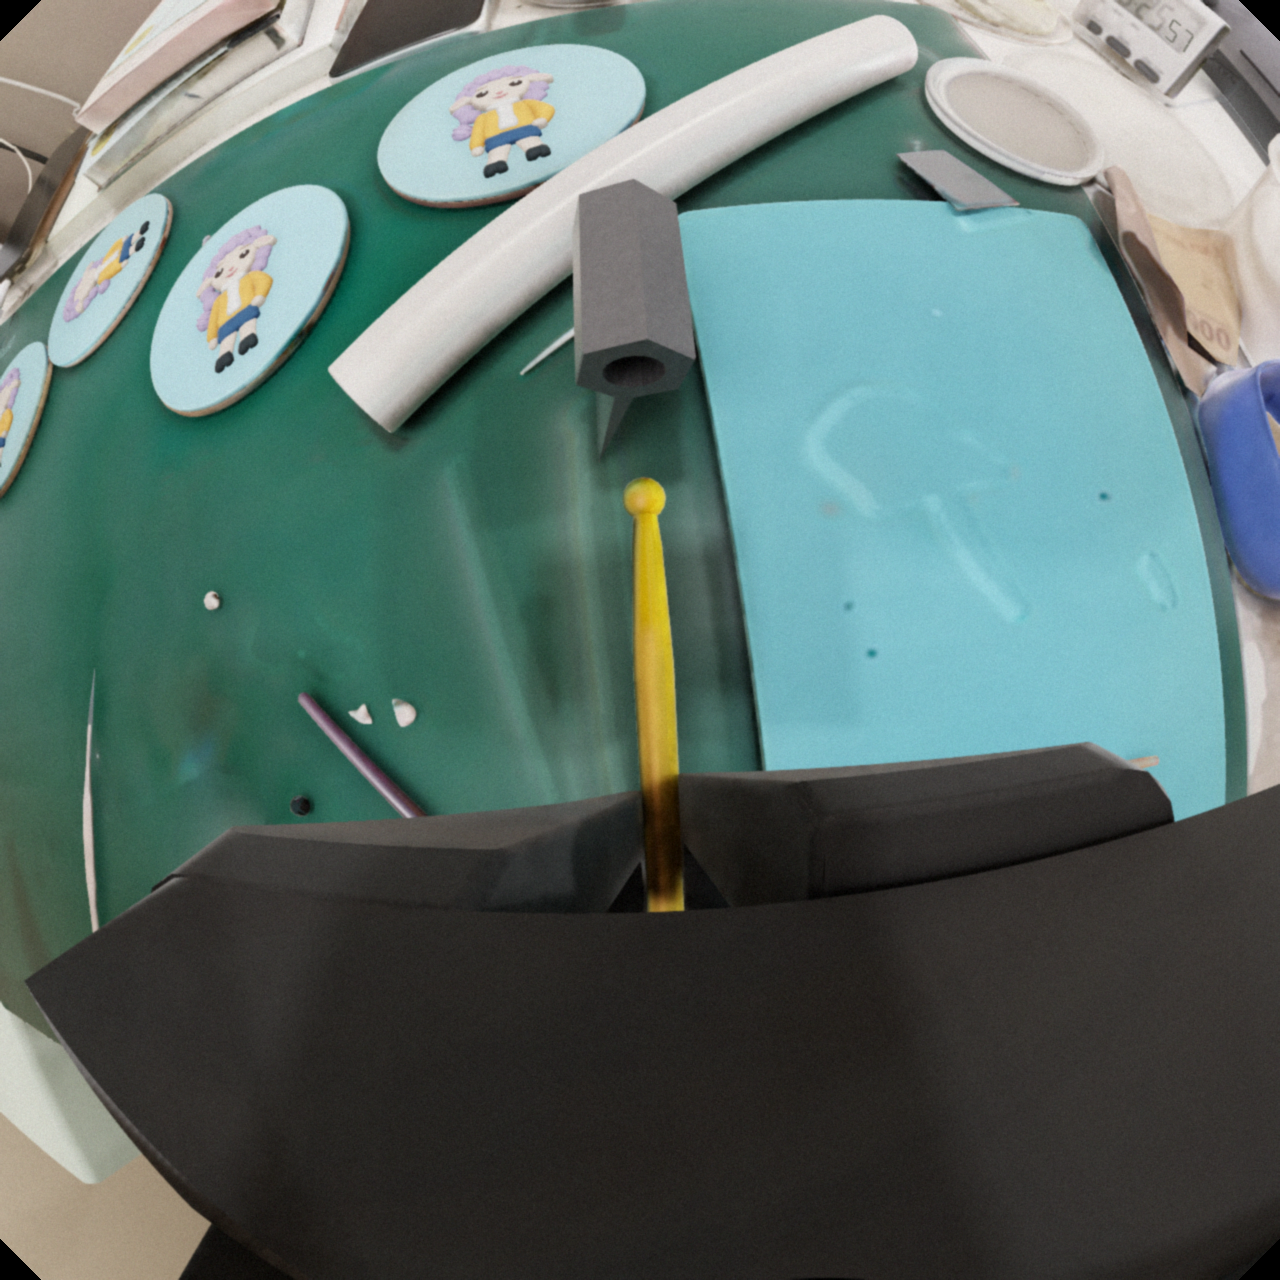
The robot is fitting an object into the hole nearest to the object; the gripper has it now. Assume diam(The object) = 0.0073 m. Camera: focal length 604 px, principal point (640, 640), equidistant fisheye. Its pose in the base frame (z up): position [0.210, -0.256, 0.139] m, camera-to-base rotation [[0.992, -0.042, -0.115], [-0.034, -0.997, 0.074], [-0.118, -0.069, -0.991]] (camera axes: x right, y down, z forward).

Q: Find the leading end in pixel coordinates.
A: (642, 478)
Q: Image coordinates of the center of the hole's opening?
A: (634, 372)
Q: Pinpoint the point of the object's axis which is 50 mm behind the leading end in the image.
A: (659, 781)
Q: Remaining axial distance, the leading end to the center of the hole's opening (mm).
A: 20 mm
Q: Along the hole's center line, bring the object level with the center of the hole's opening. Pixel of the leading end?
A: (635, 376)
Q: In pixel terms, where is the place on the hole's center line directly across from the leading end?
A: (641, 474)
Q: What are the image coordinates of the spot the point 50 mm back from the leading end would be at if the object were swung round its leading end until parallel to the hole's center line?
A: (662, 783)
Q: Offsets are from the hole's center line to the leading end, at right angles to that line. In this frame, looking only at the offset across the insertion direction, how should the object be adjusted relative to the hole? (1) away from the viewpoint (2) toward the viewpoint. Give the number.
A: 2
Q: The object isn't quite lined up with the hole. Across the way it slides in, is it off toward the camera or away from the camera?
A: away
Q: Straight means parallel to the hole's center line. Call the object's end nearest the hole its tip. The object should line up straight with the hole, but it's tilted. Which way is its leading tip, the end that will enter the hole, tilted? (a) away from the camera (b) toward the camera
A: b
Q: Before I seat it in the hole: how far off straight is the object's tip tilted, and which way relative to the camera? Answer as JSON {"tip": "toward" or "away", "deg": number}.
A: {"tip": "toward", "deg": 3}
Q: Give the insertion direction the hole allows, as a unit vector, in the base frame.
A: [-0.03, 1.00, 0.00]
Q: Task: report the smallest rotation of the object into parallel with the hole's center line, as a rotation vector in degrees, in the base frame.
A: [-3, 0, 1]
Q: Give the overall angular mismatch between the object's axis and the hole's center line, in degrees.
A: 3°
